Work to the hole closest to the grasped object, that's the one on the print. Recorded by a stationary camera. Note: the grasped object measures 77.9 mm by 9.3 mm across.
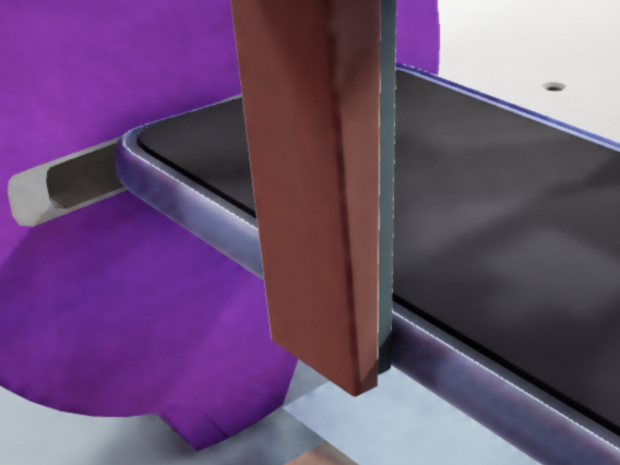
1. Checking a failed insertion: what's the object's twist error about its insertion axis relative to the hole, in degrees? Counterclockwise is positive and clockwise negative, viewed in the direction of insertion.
-3.2°
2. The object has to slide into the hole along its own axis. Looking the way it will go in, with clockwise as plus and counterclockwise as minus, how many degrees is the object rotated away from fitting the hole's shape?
+3.2°
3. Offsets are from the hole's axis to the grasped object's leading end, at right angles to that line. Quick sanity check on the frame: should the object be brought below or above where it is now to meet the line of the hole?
Below
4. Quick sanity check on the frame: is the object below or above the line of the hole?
Above
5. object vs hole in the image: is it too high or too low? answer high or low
high
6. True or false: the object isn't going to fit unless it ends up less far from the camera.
True
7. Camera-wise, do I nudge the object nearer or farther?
nearer
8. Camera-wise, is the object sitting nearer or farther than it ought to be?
farther
